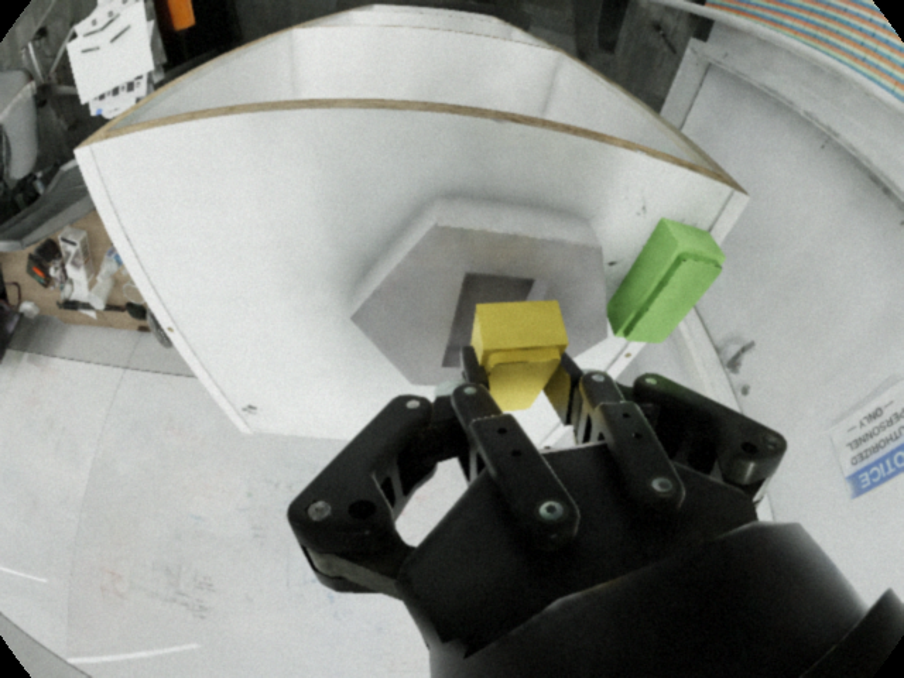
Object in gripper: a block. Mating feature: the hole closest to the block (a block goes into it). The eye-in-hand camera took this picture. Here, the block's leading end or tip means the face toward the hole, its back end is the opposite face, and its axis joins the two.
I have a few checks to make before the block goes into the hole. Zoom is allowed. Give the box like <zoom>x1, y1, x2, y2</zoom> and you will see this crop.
<zoom>410, 200, 640, 430</zoom>
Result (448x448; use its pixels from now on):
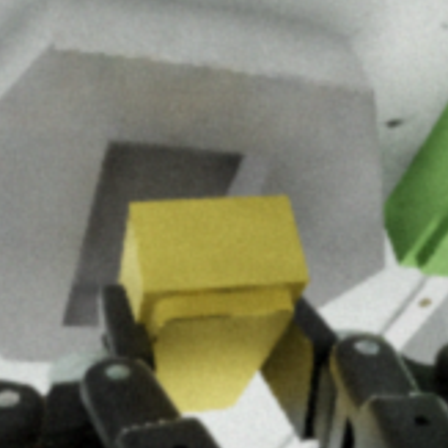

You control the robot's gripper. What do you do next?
Swing the block's back end 9° toward the camera, pivoting on its leading end. Roll it 8° clockwise, as seen from its back end. Shift the block 6.4 mm left. Then push it straight in.

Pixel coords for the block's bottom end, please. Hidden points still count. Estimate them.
[187, 276]

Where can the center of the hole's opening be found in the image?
[156, 252]

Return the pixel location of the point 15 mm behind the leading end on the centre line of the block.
[197, 336]

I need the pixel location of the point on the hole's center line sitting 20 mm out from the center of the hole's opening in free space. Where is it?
[164, 322]

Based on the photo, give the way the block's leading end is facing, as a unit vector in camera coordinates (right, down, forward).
[-0.09, -0.88, 0.48]

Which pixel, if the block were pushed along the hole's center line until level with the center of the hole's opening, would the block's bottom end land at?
[182, 248]

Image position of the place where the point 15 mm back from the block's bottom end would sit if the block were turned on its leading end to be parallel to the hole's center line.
[195, 331]
